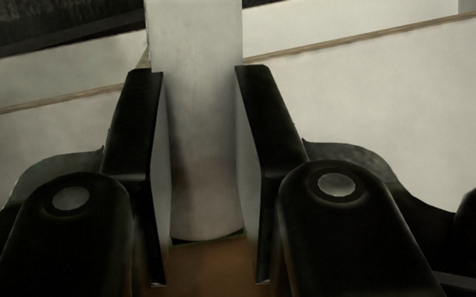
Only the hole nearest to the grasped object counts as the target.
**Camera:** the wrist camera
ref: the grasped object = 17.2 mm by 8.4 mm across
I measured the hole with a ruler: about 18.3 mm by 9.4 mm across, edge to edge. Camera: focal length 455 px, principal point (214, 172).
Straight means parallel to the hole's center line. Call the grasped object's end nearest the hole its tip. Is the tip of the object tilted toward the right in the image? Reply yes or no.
no
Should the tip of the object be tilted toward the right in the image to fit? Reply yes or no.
yes
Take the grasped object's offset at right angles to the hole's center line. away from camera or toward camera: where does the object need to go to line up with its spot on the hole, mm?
away from camera, 7 mm
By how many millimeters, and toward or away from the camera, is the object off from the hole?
7 mm toward the camera.
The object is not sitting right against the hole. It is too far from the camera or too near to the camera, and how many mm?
Too near to the camera, by 7 mm.
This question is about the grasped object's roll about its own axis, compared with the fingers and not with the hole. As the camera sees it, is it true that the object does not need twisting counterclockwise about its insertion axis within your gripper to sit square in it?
Yes
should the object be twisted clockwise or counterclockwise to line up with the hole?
clockwise
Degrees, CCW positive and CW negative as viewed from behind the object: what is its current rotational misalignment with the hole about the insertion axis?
7°
